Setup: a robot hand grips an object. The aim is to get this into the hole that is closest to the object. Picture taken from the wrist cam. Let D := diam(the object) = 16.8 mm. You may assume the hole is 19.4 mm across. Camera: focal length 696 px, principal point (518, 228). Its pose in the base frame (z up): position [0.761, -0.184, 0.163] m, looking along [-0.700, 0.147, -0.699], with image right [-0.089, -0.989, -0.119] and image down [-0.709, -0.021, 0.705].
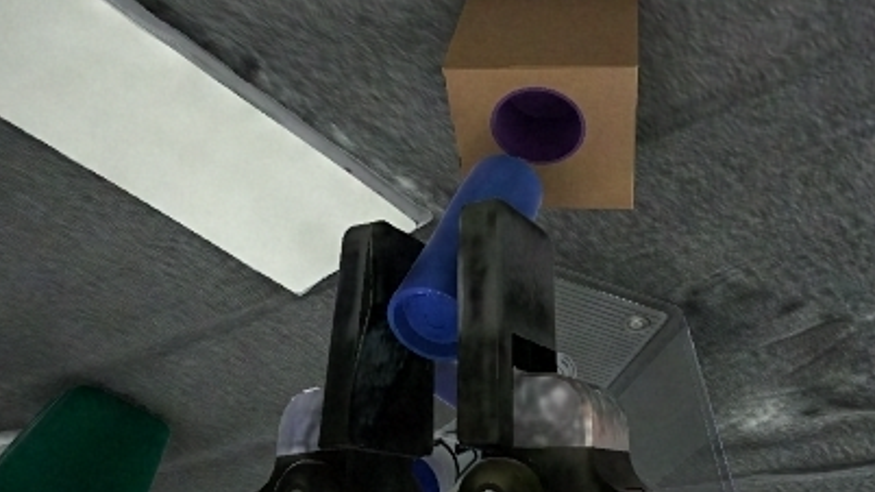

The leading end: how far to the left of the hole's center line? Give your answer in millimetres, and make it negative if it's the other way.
5
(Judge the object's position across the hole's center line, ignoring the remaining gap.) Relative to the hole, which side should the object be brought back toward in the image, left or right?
Right
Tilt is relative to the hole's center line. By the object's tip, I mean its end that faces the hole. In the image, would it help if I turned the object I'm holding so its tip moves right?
No
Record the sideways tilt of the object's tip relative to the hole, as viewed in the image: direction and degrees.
Right, 9°
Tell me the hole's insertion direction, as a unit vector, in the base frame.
[0.00, 0.00, -1.00]
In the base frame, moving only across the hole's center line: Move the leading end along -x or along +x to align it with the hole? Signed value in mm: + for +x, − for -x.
6
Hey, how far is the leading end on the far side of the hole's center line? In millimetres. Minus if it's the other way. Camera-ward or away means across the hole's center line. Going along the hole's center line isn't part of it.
7
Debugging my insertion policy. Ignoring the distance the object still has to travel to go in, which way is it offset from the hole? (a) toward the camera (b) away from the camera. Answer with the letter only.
b
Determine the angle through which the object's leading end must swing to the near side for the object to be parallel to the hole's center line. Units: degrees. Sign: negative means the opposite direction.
9
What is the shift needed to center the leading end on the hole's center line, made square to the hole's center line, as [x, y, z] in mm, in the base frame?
[5.7, -6.0, 0.0]
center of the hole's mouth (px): (537, 127)
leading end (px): (505, 189)
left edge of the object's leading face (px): (468, 178)
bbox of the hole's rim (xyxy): [494, 90, 581, 161]
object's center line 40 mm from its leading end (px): (441, 308)
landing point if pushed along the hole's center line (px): (513, 147)
